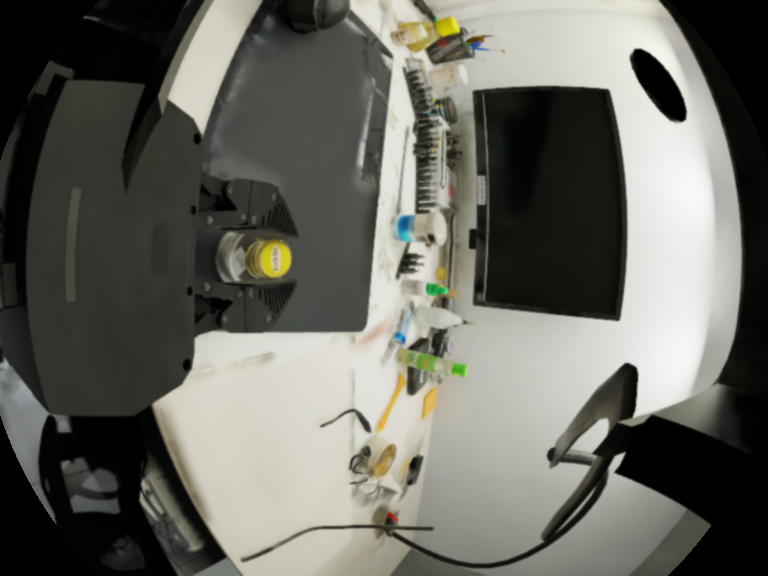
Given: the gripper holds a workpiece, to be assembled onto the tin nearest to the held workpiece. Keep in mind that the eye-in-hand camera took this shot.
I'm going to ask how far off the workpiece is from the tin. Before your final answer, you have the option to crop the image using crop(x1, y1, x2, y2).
crop(220, 190, 320, 290)
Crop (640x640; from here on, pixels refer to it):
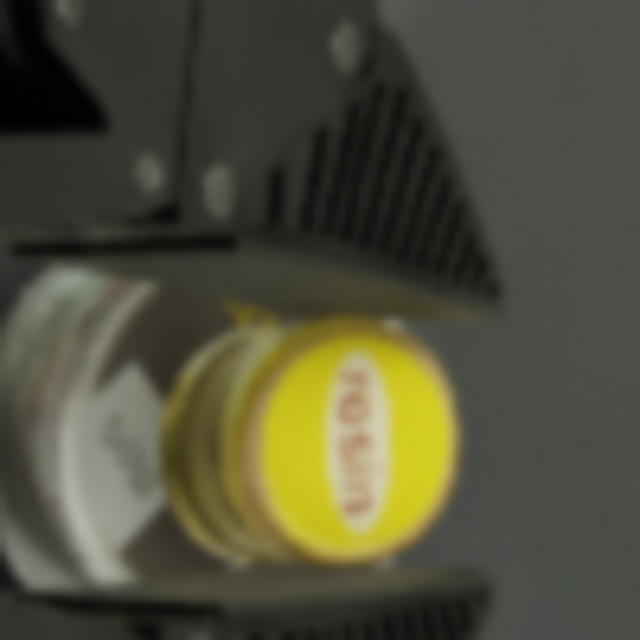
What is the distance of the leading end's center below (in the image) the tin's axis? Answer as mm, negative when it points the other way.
-0.6
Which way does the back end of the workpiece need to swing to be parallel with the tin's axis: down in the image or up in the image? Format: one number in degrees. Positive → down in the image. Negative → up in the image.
1
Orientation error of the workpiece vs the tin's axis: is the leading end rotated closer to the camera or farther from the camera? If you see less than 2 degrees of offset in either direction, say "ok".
Farther
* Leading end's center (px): (330, 442)
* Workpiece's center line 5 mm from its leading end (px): (346, 442)
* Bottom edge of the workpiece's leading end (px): (326, 565)
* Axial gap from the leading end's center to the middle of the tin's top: 5.7 mm
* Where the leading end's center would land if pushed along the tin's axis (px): (305, 441)
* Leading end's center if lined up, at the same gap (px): (327, 447)
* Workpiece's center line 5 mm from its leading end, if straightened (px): (352, 443)
